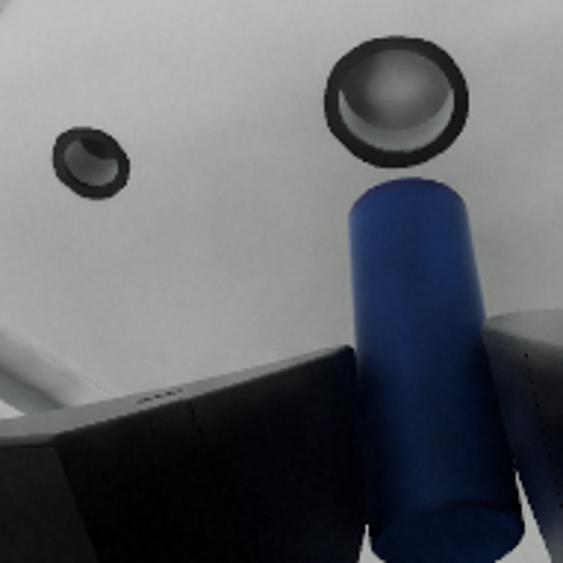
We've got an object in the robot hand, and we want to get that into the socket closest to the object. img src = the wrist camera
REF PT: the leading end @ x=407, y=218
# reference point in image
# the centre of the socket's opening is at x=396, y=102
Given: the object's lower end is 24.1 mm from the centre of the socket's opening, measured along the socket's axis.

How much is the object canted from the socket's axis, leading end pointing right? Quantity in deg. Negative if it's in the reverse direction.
-3

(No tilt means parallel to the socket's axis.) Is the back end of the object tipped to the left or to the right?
right

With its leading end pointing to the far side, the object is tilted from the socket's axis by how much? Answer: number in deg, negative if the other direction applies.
-14

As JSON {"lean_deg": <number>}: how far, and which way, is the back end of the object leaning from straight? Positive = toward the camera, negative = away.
{"lean_deg": -14}

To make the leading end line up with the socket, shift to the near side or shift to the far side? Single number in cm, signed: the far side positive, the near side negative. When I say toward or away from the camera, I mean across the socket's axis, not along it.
-0.61

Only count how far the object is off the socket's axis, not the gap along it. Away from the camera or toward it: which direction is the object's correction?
Toward the camera.

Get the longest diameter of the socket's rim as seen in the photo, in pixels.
114 px

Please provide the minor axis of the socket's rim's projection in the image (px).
102 px

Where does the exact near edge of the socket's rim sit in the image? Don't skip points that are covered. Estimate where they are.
x=394, y=49

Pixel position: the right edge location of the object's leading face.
x=468, y=214

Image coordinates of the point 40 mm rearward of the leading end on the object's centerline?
x=439, y=468

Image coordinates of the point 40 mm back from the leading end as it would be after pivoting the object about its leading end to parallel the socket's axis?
x=415, y=411

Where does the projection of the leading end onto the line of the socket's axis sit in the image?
x=397, y=179

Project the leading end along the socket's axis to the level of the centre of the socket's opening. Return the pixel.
x=405, y=138
